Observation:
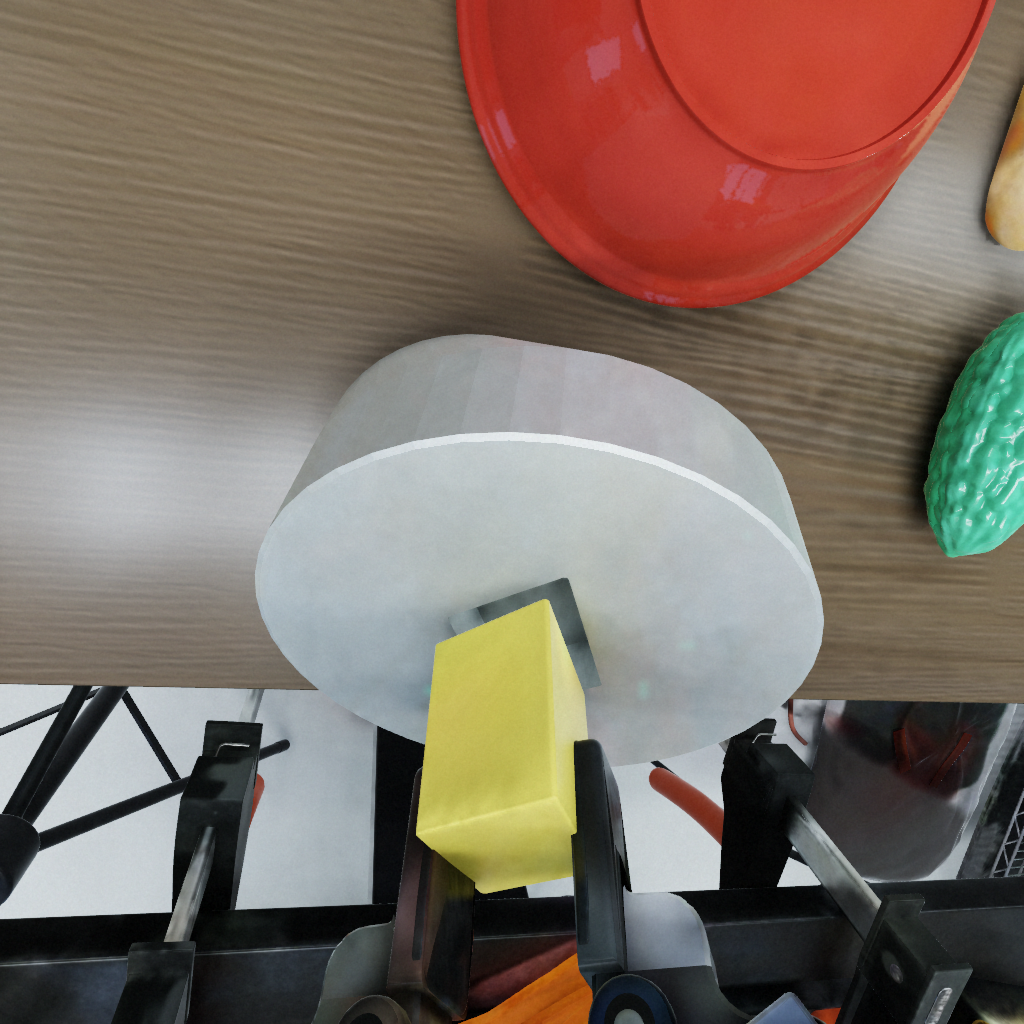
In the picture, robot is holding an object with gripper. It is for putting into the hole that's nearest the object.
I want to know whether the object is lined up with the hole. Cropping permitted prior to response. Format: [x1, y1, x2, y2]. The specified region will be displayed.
[250, 470, 660, 880]
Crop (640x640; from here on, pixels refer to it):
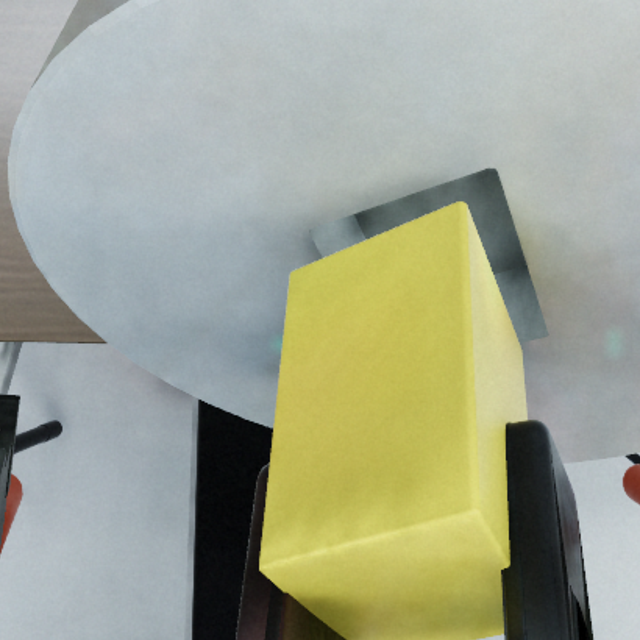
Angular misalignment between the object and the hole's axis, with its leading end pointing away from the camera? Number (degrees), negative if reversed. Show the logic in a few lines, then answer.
If it were straight, the object would be seen about 59° from end-on
It's seen about 59° from end-on
Its back end leans 59 - 59 = 0°
Final answer: 0
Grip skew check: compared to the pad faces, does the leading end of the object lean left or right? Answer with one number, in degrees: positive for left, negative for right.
-1
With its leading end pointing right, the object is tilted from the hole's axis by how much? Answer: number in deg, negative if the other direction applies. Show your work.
Leading end at (411, 311)
30 mm back along its center line: (413, 530)
If it were straight, that would be at (386, 528)
The difference has a component of 27.2 px right
At about 8.22 px/mm, that's 27.2 / 8.22 = 3.3 mm
Its back end leans asin(3.3 / 30) = 6° that way, so its leading end points left
Final answer: -6
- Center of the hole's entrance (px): (433, 285)
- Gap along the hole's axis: 4.6 mm
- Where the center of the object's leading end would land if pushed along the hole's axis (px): (414, 284)
